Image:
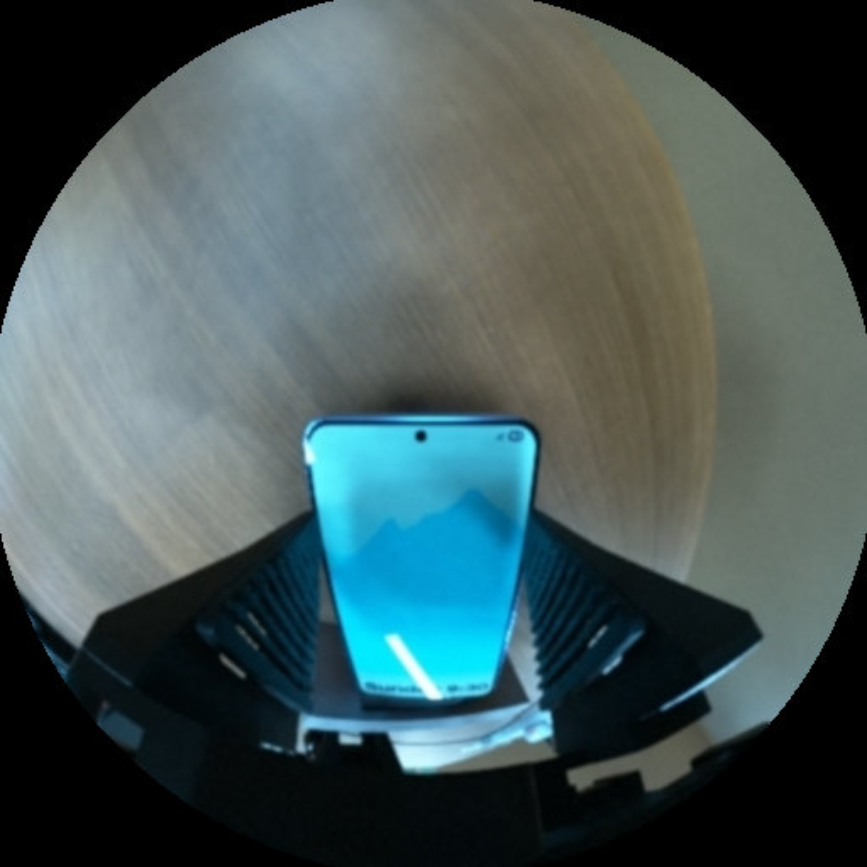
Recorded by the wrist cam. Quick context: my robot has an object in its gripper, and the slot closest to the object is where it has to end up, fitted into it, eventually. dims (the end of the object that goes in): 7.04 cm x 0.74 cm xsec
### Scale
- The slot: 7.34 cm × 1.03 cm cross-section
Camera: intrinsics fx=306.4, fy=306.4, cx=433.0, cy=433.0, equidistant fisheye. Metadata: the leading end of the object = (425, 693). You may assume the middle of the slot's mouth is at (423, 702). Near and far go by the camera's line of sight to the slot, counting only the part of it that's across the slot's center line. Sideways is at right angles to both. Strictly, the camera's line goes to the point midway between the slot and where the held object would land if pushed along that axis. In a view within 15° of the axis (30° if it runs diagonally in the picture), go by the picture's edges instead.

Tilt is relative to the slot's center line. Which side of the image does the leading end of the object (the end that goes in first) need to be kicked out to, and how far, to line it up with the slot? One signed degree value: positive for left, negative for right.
21°

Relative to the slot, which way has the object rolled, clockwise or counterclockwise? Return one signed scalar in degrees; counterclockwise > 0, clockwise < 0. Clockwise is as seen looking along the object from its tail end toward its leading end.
-15

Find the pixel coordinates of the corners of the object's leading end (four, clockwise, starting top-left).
(367, 684), (484, 685), (485, 696), (366, 695)

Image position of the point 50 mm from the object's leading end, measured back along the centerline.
(424, 641)

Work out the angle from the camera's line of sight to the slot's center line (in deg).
34°

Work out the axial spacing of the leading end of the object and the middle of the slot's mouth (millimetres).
14 mm

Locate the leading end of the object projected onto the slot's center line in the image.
(433, 694)

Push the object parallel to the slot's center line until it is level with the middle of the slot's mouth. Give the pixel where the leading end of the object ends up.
(415, 701)
